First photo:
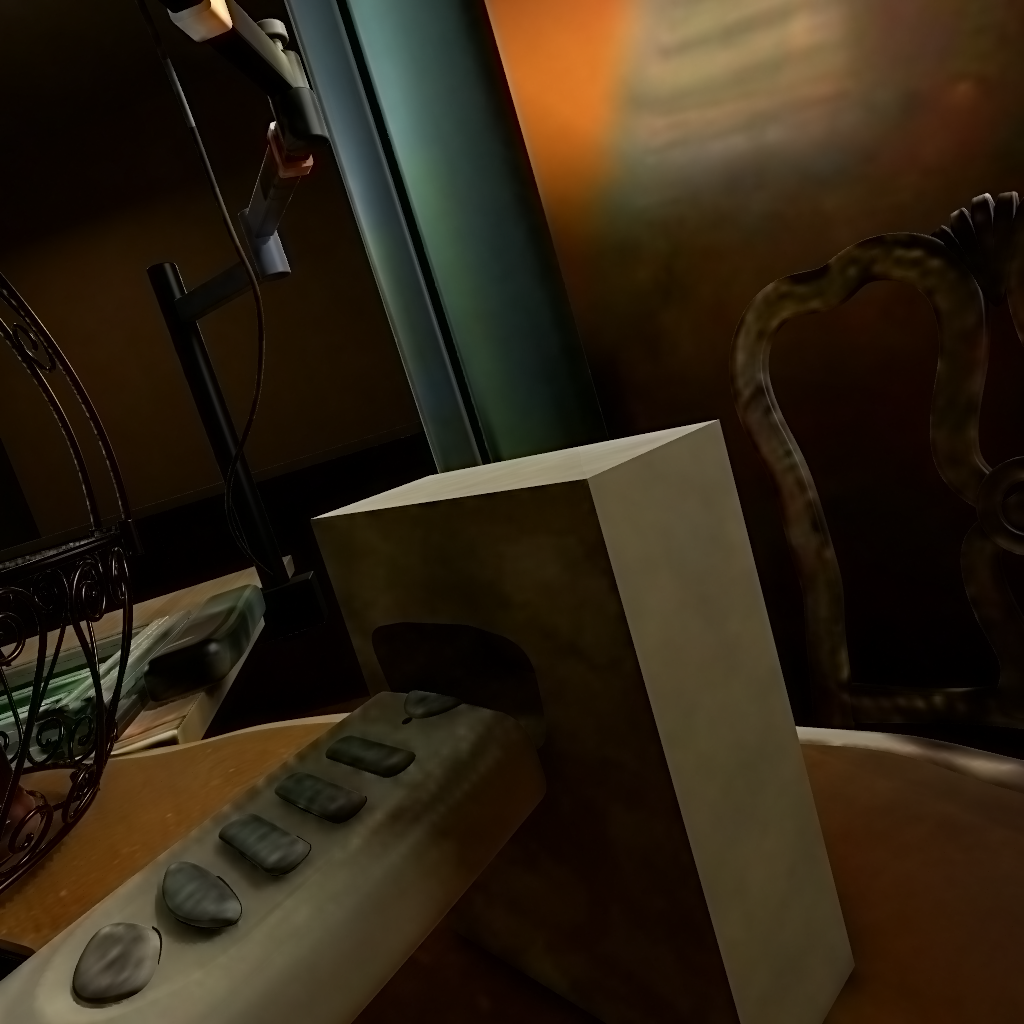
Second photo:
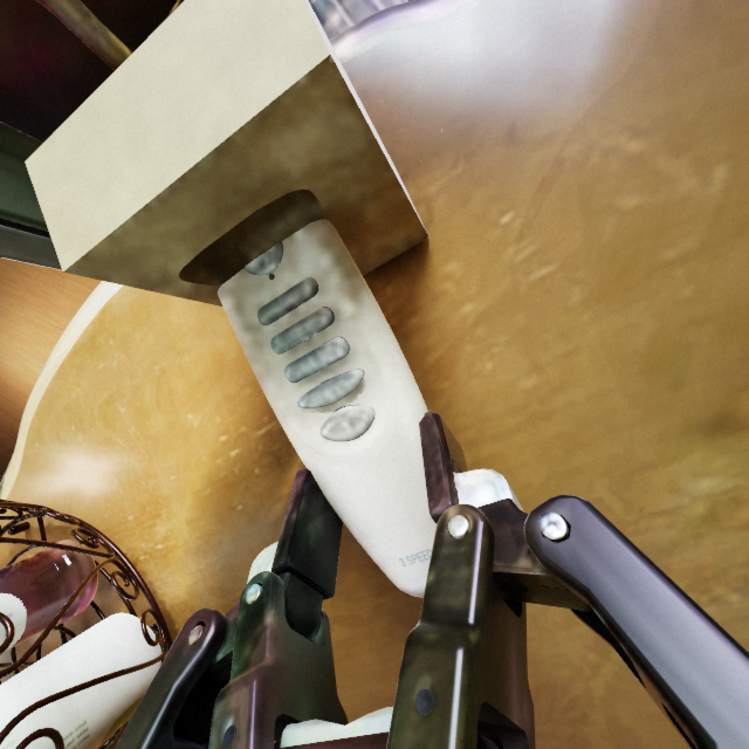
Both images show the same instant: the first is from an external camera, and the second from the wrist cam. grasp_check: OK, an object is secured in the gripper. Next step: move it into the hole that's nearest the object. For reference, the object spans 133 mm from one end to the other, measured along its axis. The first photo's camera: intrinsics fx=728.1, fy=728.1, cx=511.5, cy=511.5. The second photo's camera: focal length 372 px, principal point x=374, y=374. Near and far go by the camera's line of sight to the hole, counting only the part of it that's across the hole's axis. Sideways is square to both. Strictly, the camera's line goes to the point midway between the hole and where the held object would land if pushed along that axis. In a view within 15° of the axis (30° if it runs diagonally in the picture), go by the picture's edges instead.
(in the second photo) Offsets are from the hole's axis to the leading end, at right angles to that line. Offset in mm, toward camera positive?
-9 mm

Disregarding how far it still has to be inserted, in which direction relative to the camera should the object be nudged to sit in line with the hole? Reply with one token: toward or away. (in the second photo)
toward

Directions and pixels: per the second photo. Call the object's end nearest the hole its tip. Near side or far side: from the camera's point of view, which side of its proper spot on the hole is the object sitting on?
Far side

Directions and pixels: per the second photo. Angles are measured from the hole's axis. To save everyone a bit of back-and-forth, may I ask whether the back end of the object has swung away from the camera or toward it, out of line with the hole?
Away

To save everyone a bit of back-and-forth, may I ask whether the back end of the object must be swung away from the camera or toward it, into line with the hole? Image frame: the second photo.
Toward

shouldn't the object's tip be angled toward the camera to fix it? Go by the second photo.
no

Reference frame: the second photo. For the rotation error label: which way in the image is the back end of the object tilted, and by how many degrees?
Right, 5°

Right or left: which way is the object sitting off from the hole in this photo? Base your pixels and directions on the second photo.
right
